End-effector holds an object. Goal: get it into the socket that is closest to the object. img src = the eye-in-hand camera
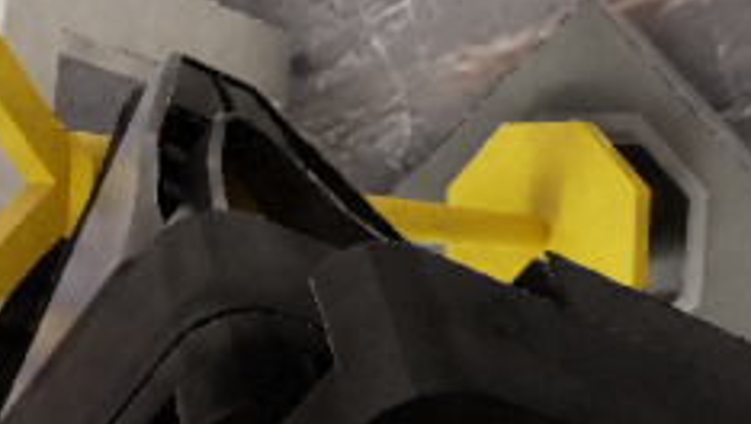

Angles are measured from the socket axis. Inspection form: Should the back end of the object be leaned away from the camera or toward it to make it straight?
The back end should be leaned 7.0° toward the camera.
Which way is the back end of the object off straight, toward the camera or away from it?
Away from the camera, by 7.0°.
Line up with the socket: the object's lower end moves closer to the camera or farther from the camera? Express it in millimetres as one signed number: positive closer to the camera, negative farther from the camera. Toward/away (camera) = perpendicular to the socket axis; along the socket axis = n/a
3.1
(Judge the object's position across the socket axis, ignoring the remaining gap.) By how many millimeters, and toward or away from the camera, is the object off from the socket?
3.1 mm away from the camera.
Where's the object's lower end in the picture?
[551, 235]
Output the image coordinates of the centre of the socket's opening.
[578, 242]
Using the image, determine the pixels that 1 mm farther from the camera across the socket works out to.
5.3
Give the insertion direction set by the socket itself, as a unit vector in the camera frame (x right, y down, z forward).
[0.45, 0.10, 0.89]
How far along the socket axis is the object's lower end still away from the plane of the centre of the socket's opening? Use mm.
4.9 mm
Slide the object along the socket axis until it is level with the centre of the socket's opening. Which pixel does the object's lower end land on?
[562, 238]
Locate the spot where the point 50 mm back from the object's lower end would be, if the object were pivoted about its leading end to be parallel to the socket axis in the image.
[412, 196]
